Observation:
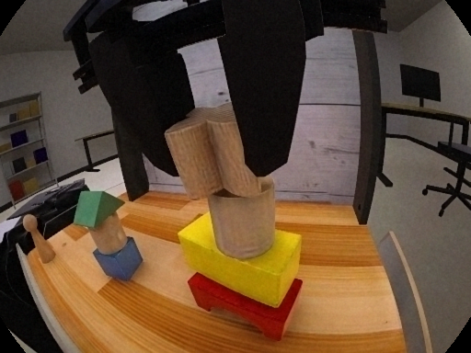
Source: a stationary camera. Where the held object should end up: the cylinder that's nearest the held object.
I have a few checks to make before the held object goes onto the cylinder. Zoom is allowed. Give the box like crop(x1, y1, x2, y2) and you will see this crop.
crop(120, 50, 330, 260)
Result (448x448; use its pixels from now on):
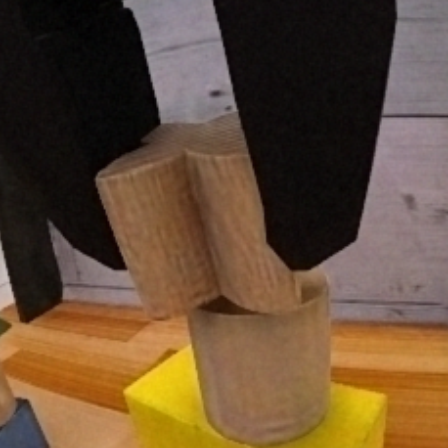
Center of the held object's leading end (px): (226, 269)
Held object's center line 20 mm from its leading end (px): (201, 163)
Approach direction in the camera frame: [0.10, 0.94, 0.33]
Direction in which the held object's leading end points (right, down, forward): [0.17, 0.81, 0.57]
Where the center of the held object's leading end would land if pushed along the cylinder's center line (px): (229, 297)
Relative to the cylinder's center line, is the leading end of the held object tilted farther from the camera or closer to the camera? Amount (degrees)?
Farther, 15°
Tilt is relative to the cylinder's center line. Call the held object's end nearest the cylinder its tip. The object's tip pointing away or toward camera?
away
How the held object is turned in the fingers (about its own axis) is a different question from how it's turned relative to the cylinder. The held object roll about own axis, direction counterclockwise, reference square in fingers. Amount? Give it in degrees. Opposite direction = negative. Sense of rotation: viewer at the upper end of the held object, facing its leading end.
10
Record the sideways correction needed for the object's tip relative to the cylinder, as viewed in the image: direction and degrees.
Left, 5°
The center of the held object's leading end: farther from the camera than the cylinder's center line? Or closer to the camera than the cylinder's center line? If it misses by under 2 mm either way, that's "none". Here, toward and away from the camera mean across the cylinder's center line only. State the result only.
Closer
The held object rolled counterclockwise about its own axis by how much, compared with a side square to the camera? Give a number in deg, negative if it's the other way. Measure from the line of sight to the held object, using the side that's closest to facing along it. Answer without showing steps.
-12
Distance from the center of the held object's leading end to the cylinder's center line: 7.8 mm
